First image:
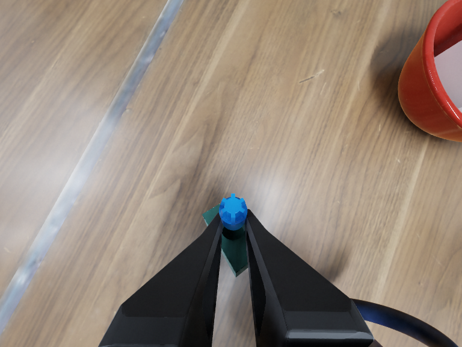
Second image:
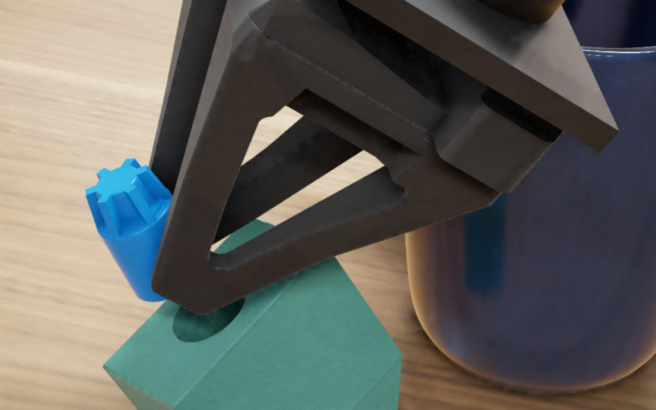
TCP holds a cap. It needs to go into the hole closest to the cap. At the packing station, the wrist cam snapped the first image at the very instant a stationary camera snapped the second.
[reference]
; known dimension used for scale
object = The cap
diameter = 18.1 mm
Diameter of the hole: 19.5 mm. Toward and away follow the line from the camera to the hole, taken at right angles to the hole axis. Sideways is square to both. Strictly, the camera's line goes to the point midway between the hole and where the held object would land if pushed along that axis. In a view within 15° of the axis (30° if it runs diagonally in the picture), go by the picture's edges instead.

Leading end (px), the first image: (233, 218)
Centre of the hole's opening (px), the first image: (232, 227)
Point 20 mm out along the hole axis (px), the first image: (232, 217)
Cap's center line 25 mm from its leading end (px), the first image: (233, 207)
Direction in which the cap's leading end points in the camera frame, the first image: [0.02, 0.52, 0.86]
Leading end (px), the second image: (170, 275)
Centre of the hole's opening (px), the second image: (209, 310)
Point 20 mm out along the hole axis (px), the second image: (163, 250)
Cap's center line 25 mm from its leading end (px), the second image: (123, 192)
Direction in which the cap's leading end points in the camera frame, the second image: [0.37, 0.75, 0.55]
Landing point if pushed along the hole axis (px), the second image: (199, 313)
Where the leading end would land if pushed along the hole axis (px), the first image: (233, 224)
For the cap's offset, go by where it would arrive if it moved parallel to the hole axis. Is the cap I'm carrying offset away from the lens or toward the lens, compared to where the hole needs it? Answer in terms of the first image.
It's offset away from the lens.
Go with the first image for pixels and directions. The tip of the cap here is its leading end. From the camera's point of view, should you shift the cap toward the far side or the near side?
The near side
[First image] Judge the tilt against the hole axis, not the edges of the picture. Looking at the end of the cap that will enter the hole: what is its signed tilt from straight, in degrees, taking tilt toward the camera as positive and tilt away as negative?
-7°
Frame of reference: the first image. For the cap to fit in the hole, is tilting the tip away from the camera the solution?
No
